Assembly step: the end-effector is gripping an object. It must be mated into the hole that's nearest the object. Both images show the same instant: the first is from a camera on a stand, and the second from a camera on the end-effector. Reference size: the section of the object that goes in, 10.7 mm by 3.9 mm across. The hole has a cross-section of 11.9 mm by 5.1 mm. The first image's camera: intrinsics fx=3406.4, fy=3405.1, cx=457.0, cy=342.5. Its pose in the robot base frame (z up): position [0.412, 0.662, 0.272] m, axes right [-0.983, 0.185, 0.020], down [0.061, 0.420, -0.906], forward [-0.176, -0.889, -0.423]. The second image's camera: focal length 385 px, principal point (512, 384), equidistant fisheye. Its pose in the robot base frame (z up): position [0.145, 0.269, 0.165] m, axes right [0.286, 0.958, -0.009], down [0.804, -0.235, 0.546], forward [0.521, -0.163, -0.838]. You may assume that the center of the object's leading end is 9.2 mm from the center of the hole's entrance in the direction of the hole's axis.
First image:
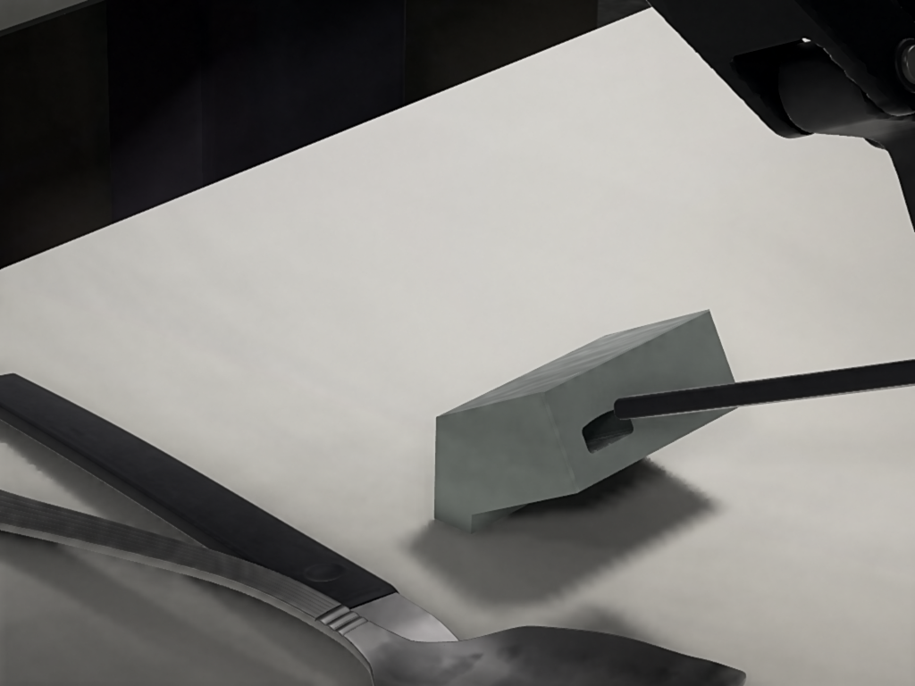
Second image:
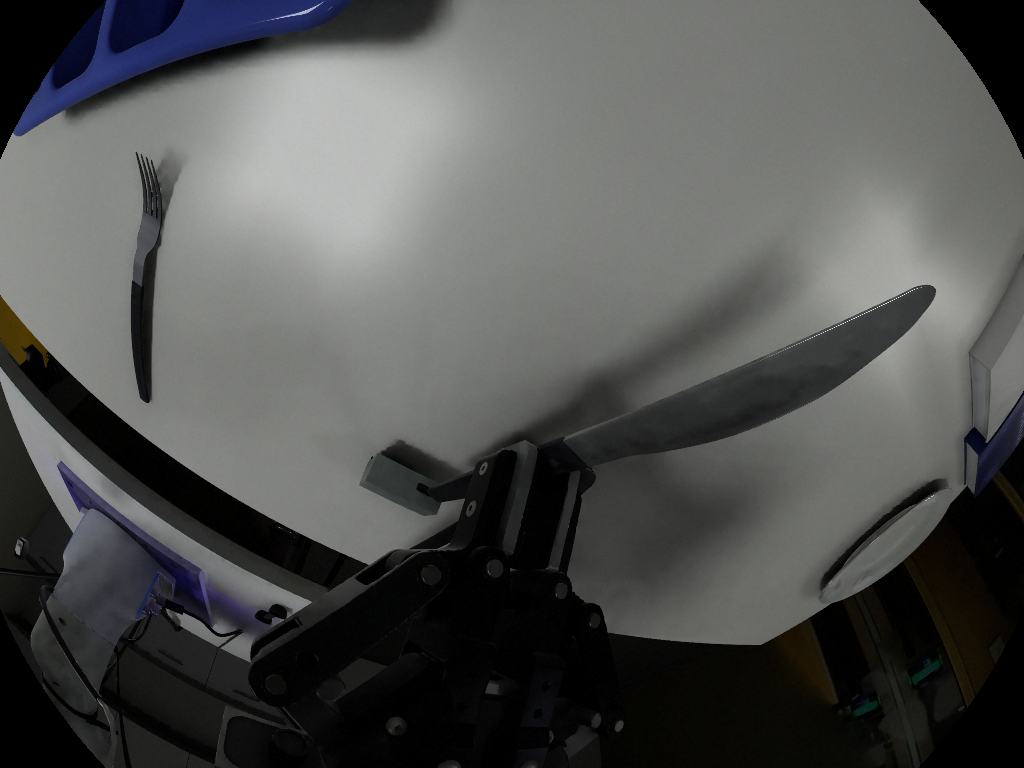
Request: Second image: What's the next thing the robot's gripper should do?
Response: Tilt the object's tail end 5° towards the camera, pivoting on its leading end. Twist it 15° counterclockwise, as seen from its tail end. Shift the object 3.9 mm up in the image. Then slide it straight in.

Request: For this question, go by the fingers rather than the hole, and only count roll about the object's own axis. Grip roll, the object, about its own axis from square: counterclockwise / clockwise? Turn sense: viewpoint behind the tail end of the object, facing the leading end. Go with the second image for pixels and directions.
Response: clockwise
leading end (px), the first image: (631, 407)
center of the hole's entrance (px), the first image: (607, 428)
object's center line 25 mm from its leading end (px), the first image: (740, 392)
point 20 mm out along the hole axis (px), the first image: (695, 409)
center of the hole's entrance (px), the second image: (426, 490)
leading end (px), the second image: (433, 495)
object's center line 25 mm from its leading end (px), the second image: (453, 490)
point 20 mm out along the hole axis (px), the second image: (437, 486)
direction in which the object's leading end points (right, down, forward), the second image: [-0.57, 0.35, 0.75]
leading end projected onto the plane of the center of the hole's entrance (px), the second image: (428, 497)
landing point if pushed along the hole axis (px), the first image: (591, 416)
